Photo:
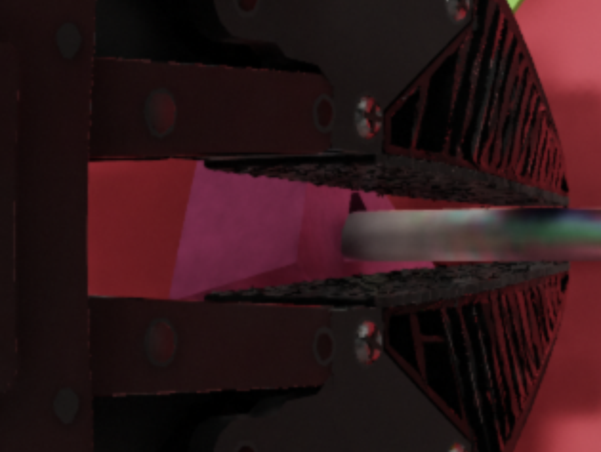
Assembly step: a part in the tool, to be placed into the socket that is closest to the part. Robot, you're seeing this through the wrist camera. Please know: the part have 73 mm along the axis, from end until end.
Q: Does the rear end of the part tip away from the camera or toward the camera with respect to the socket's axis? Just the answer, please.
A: Toward
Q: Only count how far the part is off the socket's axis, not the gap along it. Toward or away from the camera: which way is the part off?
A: Toward the camera
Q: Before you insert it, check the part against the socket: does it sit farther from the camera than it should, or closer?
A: Closer
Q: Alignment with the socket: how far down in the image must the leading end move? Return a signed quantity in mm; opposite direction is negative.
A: -2
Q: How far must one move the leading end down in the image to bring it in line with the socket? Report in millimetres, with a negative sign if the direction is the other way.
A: -2
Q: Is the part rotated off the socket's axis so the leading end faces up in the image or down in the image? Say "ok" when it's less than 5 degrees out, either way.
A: Up
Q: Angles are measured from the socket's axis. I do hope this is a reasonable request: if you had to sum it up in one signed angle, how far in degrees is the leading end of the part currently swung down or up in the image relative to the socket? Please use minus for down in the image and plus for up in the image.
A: +13°
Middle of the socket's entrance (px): (359, 223)
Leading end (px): (349, 236)
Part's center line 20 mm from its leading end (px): (446, 236)
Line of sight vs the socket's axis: 67 degrees
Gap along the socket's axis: 2 mm
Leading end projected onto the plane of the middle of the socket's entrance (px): (342, 238)
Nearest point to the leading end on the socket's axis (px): (367, 221)
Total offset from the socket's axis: 10 mm
